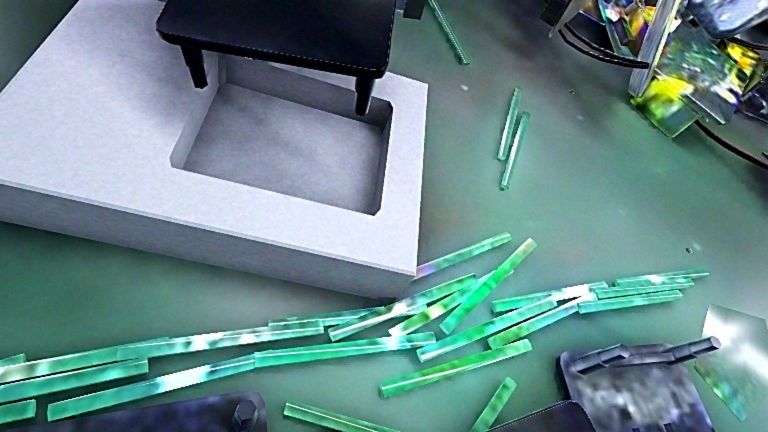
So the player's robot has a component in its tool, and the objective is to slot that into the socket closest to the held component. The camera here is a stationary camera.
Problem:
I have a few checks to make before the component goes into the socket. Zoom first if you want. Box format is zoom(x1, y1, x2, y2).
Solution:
zoom(50, 0, 480, 430)
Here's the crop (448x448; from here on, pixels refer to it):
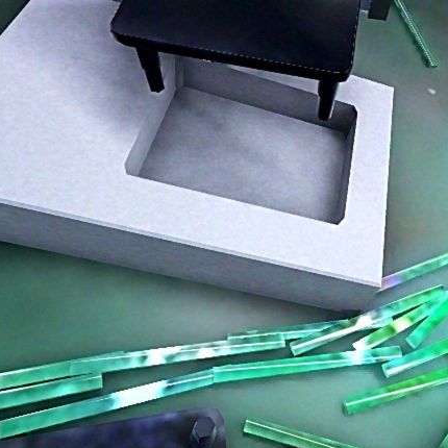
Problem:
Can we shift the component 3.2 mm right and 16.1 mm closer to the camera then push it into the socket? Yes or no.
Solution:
No. Tilt the component's back end 8° right and 3° farther from the camera, pivoting on its leading end. Then make that move, and push it straight in.
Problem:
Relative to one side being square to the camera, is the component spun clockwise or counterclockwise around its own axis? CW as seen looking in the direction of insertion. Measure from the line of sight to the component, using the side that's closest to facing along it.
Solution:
clockwise
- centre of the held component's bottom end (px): (254, 56)
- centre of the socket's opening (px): (255, 134)
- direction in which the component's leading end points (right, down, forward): [-0.15, 0.48, 0.86]
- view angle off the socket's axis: 42°
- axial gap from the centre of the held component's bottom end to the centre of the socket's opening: 8.3 mm
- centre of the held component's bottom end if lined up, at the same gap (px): (260, 109)
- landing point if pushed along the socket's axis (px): (250, 83)
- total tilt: 8°
